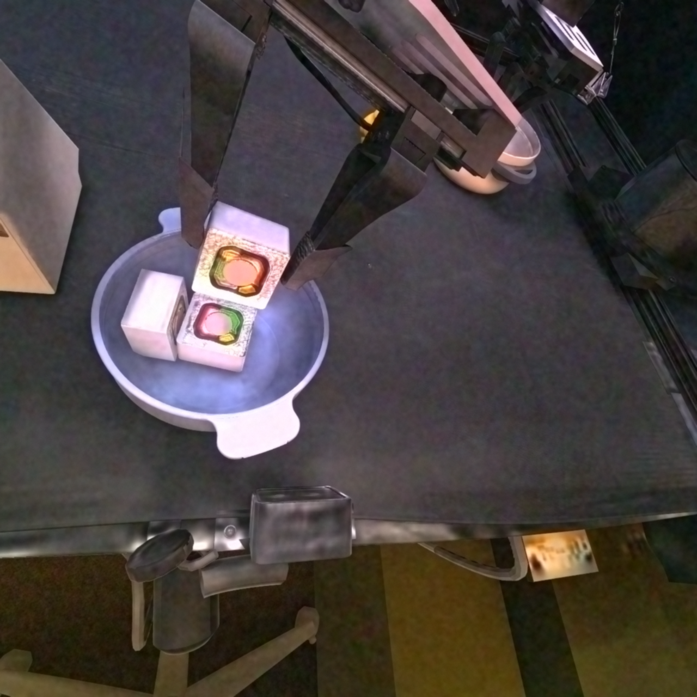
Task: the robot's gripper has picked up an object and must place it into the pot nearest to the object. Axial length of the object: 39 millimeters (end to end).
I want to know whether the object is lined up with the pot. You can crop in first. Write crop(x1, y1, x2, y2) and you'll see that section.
crop(40, 160, 440, 560)
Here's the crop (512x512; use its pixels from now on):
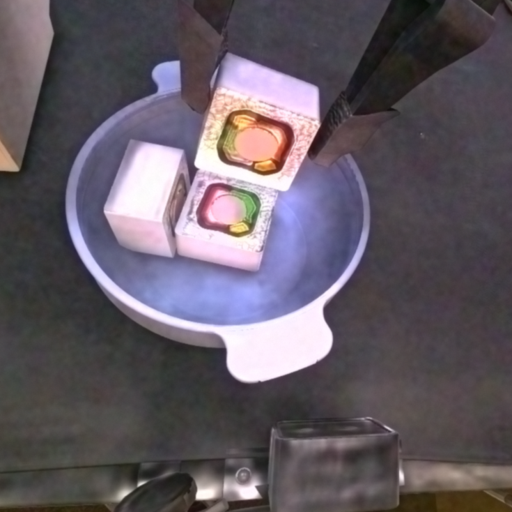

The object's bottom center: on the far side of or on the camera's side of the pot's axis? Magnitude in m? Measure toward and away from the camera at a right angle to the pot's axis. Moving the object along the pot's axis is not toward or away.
0.010 m to the far side

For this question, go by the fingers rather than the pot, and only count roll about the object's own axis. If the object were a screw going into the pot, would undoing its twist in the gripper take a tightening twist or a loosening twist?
It would take a tightening twist of 4.8 degrees.

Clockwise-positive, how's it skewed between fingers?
-4.8°

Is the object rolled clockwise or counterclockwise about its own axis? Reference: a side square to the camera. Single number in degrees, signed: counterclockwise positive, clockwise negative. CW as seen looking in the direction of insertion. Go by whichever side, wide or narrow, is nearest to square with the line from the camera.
9.4

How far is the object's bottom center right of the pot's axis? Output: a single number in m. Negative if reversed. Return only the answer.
0.002

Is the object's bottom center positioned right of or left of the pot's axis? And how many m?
0.002 m right

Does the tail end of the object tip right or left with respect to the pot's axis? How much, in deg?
9.8° right

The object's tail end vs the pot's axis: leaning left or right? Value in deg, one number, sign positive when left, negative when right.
-9.8

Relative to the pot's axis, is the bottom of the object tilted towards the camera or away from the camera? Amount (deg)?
11.1° towards

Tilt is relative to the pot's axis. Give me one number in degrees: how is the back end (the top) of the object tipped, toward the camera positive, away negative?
-11.1°

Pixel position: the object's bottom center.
(244, 161)

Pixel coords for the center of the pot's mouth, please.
(235, 194)

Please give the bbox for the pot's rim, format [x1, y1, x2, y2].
[76, 90, 363, 325]

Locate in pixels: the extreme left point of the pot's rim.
(78, 172)

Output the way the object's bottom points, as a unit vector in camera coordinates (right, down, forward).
[-0.48, 0.59, 0.65]

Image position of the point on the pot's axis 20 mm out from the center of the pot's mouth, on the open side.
(238, 166)

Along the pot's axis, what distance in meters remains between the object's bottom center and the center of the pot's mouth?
0.010 m

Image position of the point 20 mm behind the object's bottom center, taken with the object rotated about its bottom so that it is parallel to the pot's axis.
(248, 130)

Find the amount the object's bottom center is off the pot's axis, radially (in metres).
0.010
